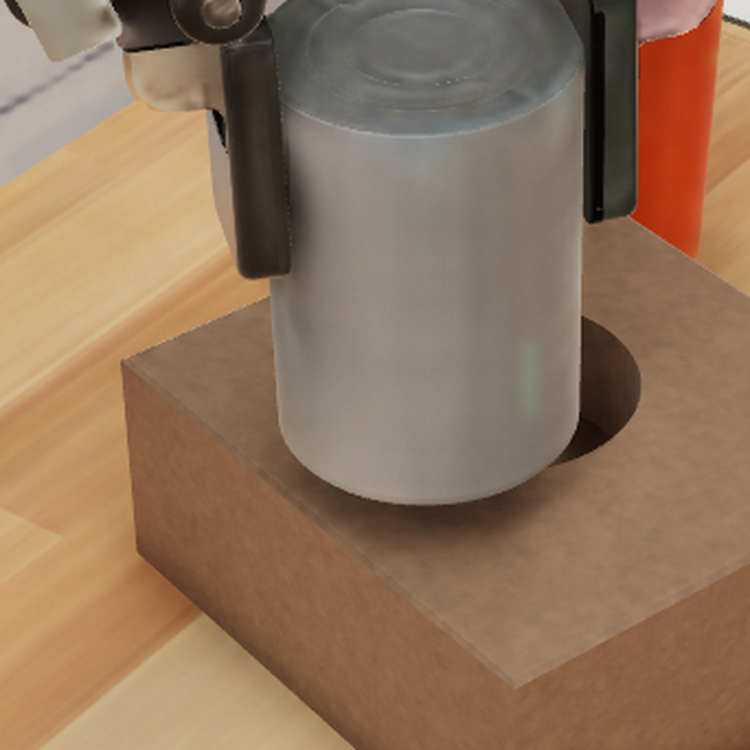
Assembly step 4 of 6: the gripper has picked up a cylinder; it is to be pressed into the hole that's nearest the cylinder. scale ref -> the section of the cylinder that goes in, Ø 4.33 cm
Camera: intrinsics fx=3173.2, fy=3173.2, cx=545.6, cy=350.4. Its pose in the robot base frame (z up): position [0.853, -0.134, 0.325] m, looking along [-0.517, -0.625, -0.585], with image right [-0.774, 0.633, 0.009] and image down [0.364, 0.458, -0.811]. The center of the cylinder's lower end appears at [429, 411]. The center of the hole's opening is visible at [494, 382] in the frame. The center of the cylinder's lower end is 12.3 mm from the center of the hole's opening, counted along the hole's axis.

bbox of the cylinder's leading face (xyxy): [278, 321, 579, 507]
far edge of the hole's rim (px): [492, 298]
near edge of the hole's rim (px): [496, 473]
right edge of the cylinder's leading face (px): [579, 408]
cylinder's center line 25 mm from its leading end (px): [425, 269]
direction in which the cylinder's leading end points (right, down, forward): [0.00, 0.80, 0.60]
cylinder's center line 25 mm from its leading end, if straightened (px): [426, 267]
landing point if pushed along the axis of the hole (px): [430, 478]

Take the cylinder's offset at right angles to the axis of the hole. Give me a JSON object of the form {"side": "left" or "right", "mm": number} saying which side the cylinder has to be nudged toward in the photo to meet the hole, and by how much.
{"side": "right", "mm": 9.6}

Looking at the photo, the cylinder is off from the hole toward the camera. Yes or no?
Yes

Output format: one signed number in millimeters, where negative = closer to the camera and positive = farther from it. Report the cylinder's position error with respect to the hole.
-23.4

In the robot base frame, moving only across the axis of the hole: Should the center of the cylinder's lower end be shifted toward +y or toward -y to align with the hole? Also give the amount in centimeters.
1.26 cm -y

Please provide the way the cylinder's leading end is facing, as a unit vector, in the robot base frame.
[-0.02, -0.01, -1.00]

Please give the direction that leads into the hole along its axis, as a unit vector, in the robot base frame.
[0.00, 0.00, -1.00]

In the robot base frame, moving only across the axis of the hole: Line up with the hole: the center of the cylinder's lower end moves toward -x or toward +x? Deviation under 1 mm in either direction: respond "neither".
-x

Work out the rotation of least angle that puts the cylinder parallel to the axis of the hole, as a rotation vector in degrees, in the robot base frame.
[1, -1, 0]

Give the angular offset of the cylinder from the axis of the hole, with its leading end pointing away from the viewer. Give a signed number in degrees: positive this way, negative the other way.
1.4

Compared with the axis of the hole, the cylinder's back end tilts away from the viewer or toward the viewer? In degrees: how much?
1.4° toward
